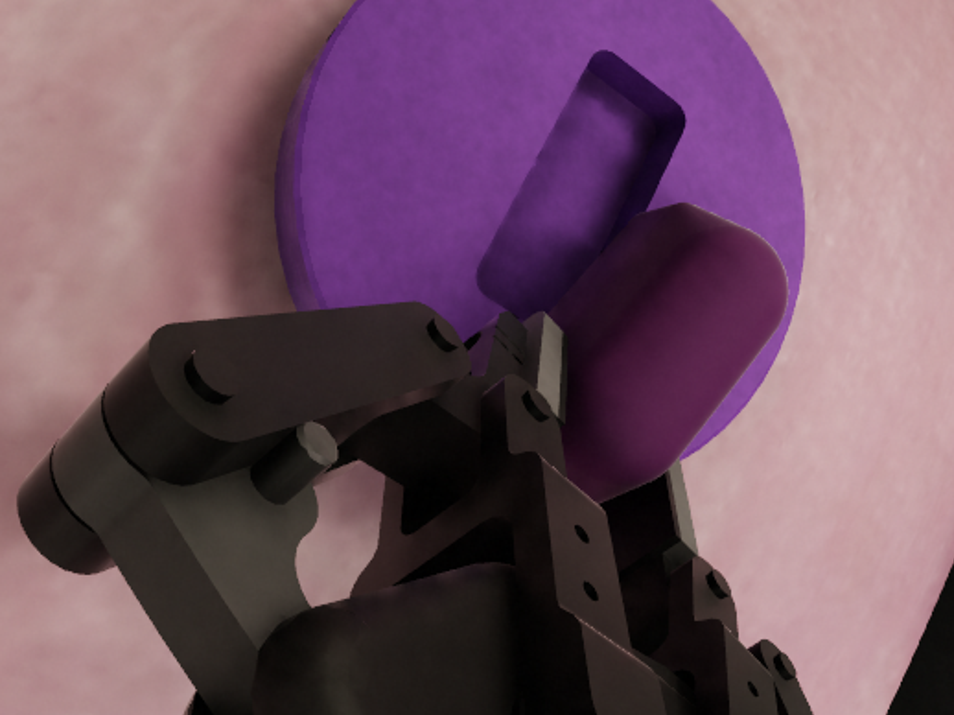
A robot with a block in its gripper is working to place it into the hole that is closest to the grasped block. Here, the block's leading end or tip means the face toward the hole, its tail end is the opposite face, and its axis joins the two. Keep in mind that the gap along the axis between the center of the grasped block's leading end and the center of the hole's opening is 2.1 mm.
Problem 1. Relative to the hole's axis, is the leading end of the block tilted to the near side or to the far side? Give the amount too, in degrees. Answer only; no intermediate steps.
3 deg to the far side
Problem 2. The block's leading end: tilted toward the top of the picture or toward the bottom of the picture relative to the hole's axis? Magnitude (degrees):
0 deg
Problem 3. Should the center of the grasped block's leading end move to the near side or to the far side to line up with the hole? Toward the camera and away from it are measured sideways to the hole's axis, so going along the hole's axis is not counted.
Far side
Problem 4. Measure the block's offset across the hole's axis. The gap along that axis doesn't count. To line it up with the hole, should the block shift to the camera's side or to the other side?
the other side
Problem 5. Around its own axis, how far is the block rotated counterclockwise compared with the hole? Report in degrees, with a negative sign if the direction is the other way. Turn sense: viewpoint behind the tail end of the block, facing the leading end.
-14
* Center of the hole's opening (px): [589, 191]
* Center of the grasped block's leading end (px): [595, 352]
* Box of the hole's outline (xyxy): [468, 41, 691, 354]
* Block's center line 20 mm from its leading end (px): [643, 351]
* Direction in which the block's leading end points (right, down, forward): [-0.41, 0.05, 0.91]
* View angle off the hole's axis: 32 deg
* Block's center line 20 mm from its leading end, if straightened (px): [647, 350]
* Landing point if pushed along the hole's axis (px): [590, 352]
